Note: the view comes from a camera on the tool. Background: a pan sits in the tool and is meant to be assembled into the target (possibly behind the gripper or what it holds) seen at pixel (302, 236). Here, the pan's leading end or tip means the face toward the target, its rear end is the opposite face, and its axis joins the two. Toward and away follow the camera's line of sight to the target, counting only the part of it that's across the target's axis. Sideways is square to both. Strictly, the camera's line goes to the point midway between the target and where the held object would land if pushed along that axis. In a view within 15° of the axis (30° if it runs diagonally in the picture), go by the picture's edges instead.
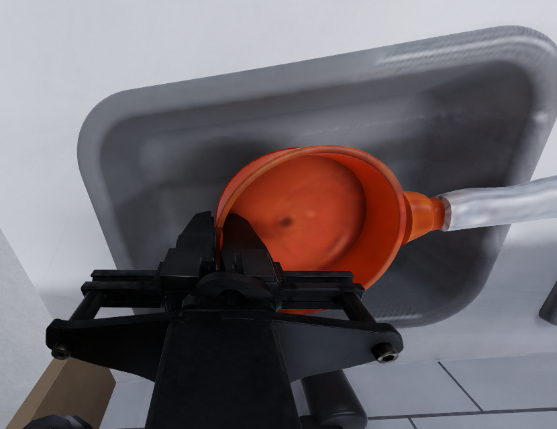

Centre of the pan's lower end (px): (291, 223)
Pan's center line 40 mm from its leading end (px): (320, 264)
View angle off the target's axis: 35 deg
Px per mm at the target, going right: 1.7
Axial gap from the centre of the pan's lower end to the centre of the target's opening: 0.7 mm
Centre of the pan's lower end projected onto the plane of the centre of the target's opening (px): (290, 222)
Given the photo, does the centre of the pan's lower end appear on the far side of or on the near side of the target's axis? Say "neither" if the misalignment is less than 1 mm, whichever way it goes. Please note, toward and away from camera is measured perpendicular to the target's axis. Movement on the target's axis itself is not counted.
Near side
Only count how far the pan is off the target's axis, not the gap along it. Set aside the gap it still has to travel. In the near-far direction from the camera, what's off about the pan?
It's too near the camera.
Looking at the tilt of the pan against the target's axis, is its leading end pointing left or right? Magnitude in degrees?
0 deg
